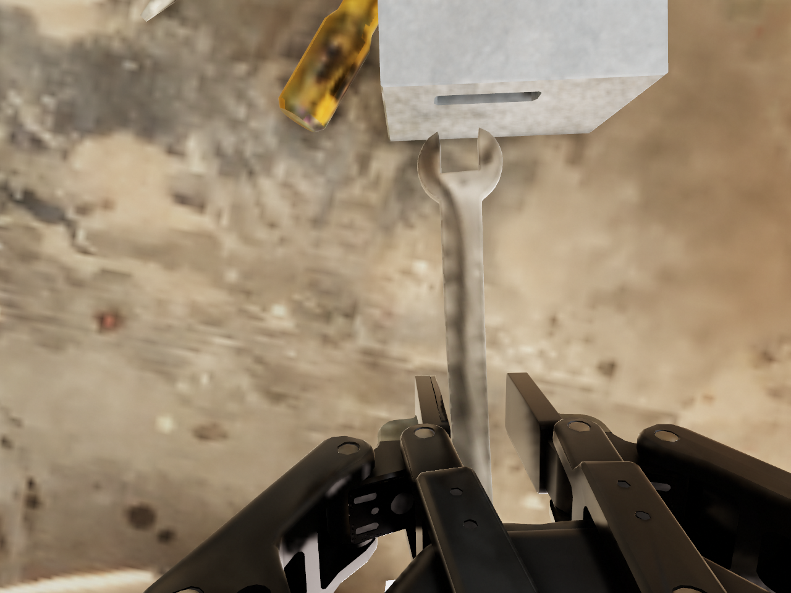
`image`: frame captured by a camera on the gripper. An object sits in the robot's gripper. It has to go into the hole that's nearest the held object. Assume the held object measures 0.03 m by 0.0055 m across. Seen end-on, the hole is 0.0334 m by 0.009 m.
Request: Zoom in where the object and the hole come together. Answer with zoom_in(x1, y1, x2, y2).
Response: zoom_in(270, 10, 730, 470)
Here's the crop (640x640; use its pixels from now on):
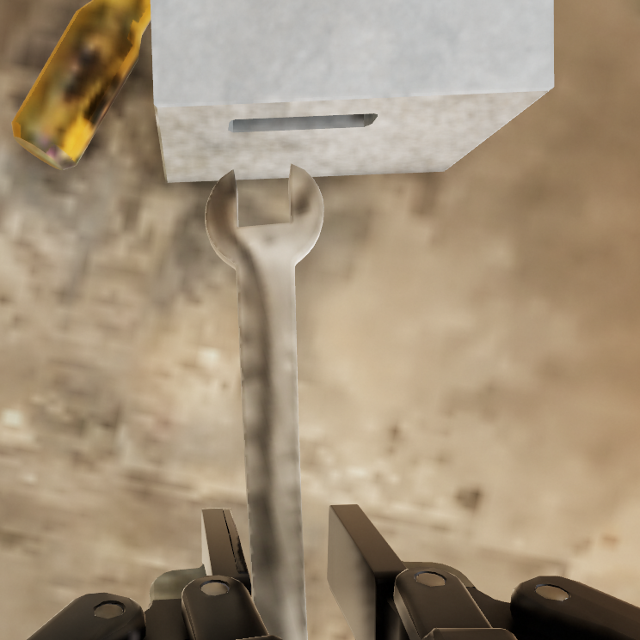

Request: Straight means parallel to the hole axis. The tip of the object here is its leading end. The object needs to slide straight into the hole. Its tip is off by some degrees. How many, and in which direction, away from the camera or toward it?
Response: 10 degrees, away from the camera.

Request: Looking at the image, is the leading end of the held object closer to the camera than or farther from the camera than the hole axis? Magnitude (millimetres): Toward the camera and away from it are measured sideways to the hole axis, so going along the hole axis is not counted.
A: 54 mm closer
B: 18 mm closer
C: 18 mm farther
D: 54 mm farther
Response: C

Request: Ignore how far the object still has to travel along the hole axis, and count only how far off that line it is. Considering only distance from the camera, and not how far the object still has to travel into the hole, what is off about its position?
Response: It is too far from the camera

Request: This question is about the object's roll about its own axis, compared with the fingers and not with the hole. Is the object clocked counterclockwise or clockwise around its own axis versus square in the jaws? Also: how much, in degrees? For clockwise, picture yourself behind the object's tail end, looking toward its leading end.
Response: 10° counterclockwise

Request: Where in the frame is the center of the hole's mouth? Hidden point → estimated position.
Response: (301, 123)

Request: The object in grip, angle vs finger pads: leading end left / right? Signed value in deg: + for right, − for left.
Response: 0

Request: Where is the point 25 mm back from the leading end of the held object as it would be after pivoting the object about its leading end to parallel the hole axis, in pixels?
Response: (264, 267)

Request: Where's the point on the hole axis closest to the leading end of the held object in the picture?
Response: (301, 144)

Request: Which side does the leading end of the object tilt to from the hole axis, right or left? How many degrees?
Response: 2° left

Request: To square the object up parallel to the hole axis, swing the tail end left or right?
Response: Left

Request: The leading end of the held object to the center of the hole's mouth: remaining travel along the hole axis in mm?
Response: 5 mm

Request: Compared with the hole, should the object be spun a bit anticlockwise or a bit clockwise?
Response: clockwise

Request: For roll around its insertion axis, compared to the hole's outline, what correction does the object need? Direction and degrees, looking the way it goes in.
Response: Clockwise 7°

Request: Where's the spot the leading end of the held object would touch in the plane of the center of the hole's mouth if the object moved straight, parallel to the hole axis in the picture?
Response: (261, 150)

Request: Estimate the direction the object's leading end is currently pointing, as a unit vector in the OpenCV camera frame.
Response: [-0.03, -0.99, 0.14]

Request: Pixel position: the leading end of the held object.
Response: (262, 169)
